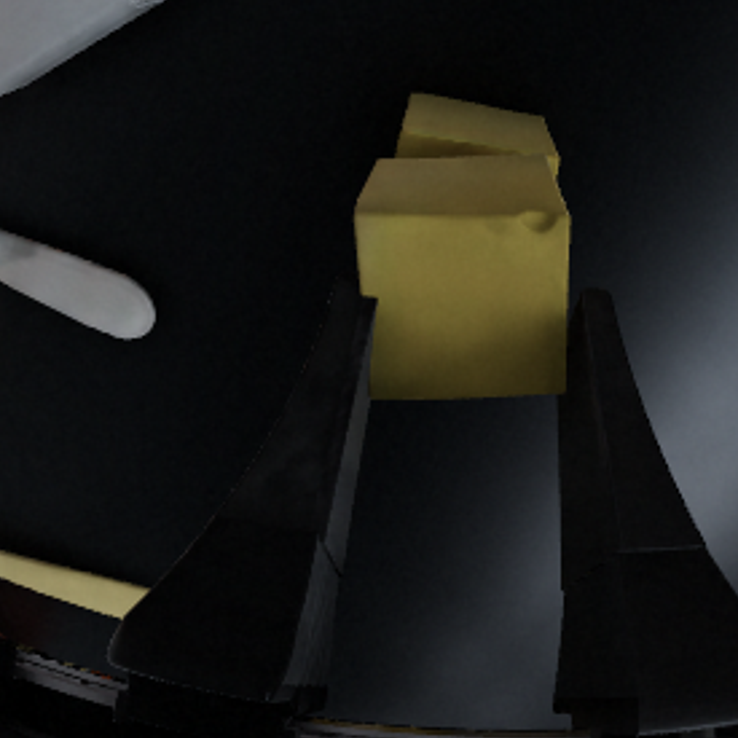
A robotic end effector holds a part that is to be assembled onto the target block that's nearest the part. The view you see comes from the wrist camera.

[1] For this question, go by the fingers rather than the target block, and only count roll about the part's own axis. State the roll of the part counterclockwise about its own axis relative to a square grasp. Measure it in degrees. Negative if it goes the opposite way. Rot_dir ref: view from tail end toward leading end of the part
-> 7
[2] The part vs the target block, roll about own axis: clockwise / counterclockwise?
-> Counterclockwise
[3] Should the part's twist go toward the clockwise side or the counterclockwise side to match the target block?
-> clockwise
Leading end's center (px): [465, 236]
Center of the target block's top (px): [465, 221]
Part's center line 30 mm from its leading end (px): [464, 302]
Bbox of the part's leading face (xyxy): [375, 150, 550, 314]
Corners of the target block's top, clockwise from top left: [400, 128], [562, 159], [526, 304], [372, 276]
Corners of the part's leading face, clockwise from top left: [375, 158], [547, 150], [550, 307], [388, 314]
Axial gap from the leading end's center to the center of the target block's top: 8 mm
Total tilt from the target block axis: 0°
